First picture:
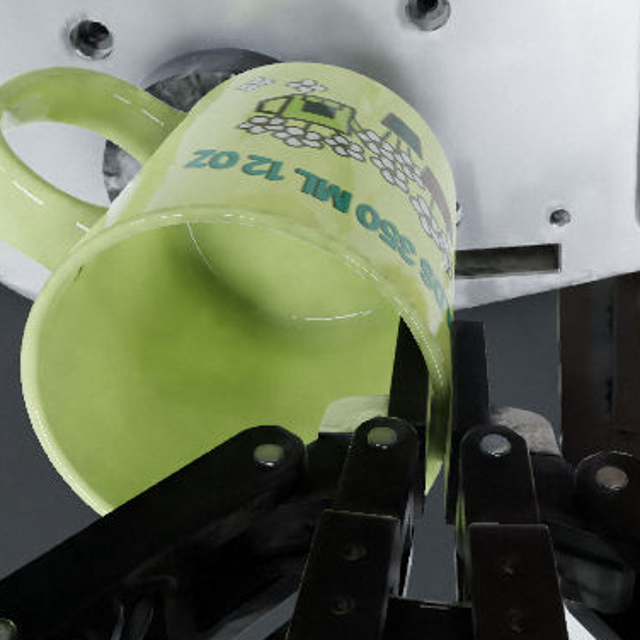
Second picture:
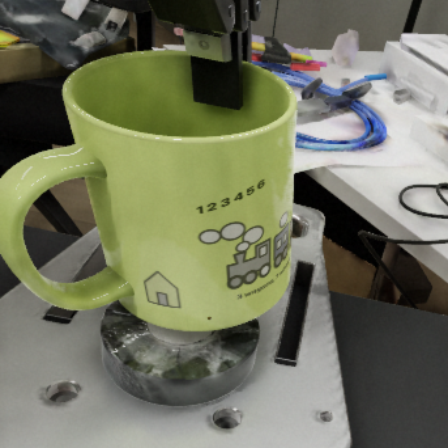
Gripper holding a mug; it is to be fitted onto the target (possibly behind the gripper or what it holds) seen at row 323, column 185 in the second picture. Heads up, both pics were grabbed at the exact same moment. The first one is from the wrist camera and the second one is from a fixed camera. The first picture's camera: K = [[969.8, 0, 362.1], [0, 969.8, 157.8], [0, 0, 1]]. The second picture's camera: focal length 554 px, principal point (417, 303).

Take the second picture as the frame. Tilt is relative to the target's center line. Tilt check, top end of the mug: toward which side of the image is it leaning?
Left
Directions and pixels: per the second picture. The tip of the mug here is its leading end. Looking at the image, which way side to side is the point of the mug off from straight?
Right
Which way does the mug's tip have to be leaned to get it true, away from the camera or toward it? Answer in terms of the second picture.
Toward
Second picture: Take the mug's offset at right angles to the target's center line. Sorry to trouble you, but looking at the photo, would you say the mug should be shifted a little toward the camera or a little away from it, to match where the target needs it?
toward
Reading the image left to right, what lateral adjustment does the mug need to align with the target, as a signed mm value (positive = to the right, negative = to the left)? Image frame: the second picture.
-7.3 mm
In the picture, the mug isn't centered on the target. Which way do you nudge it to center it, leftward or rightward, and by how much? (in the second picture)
Leftward, 7.3 mm
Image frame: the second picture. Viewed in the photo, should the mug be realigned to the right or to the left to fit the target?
Left
